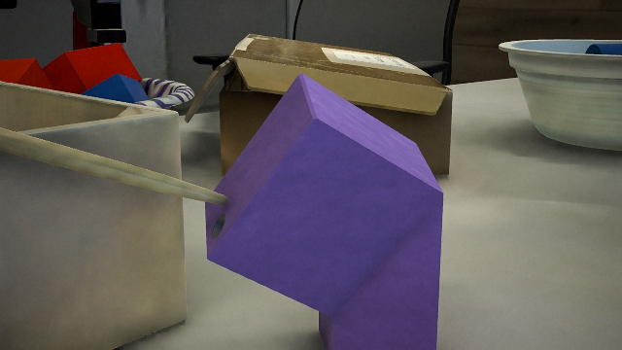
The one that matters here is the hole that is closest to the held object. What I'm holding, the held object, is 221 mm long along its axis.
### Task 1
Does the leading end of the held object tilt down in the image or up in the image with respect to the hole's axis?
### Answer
up
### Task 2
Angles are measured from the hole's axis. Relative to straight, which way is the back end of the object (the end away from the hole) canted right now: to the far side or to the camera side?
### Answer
Far side
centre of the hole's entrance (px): (218, 226)
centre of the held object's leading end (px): (226, 200)
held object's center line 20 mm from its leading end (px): (145, 178)
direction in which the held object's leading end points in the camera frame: [0.88, 0.27, 0.38]
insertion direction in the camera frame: [0.80, 0.44, 0.40]
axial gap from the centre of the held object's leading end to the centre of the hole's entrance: 1.2 mm
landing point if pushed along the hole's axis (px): (230, 203)
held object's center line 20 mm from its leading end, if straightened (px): (152, 163)
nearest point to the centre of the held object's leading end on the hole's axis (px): (214, 224)
